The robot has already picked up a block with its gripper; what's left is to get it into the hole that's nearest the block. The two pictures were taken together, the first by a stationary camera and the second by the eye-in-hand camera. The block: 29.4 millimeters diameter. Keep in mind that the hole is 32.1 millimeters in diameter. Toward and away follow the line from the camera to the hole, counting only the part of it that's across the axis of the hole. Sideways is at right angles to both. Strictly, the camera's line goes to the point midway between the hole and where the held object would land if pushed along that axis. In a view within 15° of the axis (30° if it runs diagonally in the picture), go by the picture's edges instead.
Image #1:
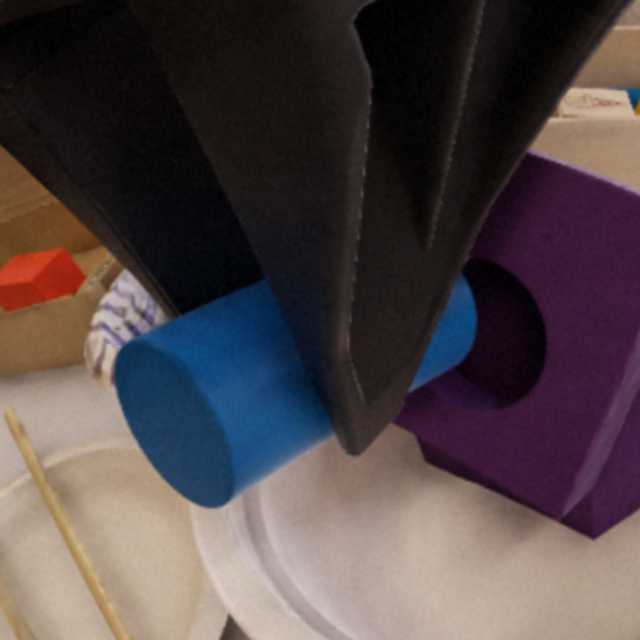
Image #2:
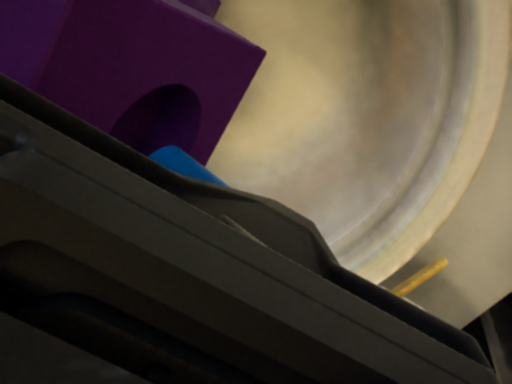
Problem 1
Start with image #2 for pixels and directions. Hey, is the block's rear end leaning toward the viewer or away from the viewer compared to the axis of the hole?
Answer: Away
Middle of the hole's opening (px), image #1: (470, 335)
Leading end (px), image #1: (414, 303)
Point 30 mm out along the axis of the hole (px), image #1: (386, 362)
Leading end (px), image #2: (138, 196)
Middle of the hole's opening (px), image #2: (152, 145)
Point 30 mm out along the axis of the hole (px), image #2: (246, 217)
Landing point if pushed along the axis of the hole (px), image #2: (123, 184)
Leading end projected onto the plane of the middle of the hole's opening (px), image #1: (427, 300)
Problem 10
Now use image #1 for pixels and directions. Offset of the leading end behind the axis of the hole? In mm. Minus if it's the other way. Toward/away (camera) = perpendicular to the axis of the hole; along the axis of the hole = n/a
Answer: 7.0
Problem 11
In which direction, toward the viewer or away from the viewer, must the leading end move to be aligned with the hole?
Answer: Toward
